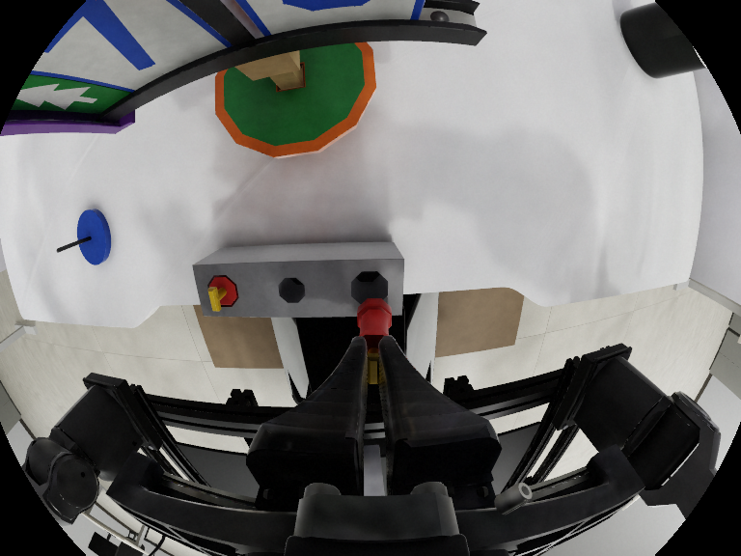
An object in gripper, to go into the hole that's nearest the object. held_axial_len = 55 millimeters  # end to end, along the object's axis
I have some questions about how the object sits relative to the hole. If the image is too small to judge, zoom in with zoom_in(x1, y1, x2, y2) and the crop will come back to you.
zoom_in(290, 240, 440, 390)
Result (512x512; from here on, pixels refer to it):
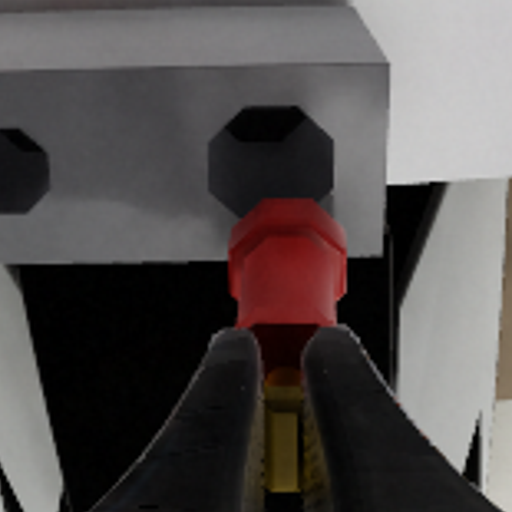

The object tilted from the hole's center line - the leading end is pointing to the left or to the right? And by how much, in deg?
Right, 4 degrees

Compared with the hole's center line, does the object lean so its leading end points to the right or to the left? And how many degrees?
Right, 4 degrees

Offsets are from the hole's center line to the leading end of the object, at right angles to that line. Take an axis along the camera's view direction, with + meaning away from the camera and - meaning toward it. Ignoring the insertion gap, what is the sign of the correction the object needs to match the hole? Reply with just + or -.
-

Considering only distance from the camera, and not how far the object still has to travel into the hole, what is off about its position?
It is too far from the camera
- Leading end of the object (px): (287, 247)
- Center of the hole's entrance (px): (271, 166)
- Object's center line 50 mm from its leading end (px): (285, 429)
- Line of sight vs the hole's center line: 23 degrees
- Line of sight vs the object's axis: 27 degrees
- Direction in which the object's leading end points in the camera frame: [0.02, -0.34, 0.94]
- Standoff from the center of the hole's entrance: 5.2 mm
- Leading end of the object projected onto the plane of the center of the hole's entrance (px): (285, 233)
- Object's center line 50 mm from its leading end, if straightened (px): (316, 429)
